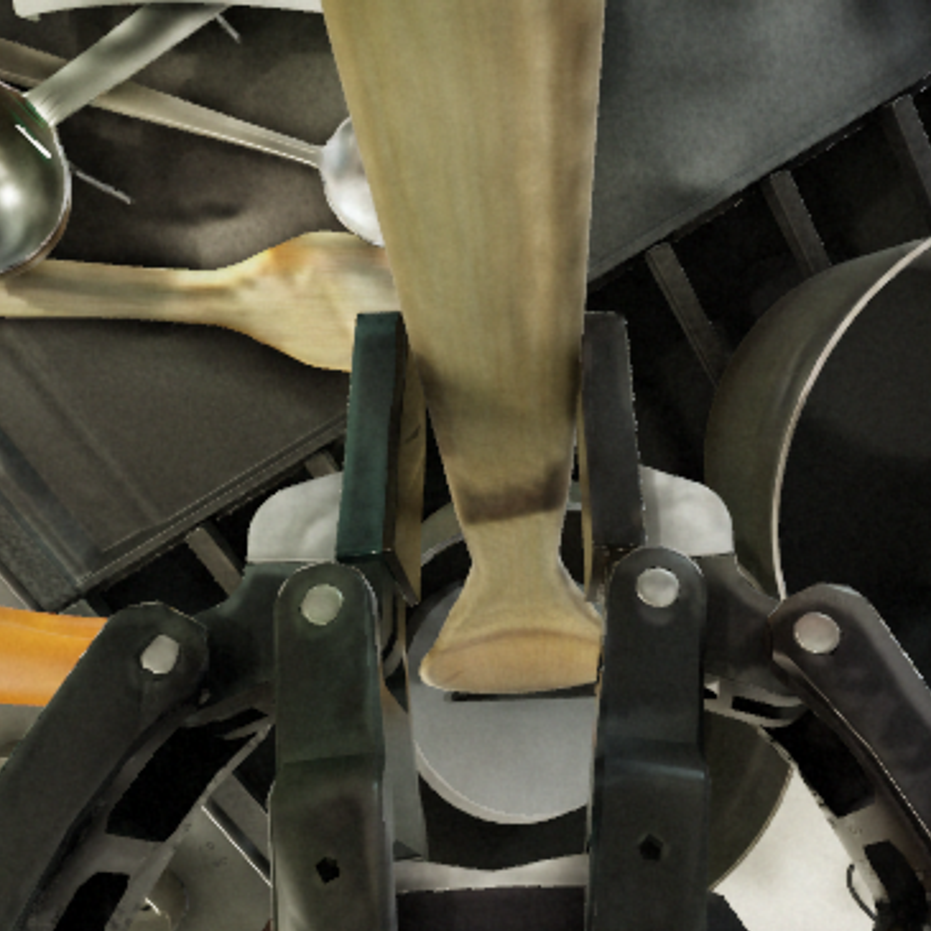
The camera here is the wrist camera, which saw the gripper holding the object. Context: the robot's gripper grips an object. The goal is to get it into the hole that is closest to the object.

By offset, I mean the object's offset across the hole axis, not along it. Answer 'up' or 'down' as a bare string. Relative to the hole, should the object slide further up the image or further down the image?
up
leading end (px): [526, 686]
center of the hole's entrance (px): [530, 686]
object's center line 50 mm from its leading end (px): [523, 648]
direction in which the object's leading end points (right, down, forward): [-0.04, 0.37, 0.93]

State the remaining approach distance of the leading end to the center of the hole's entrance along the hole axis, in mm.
Unclear at this size: about 3 to 38 mm. A closer look would settle it.
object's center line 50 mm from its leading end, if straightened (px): [554, 651]
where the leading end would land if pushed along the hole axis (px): [520, 693]
